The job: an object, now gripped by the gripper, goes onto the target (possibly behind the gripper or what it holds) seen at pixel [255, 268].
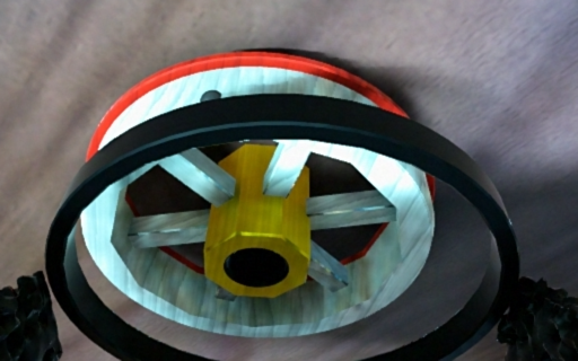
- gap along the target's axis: 5.5 mm
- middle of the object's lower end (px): (283, 272)
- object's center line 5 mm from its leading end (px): (282, 298)

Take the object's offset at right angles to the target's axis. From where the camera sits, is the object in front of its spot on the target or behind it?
in front

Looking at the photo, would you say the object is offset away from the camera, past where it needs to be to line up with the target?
No
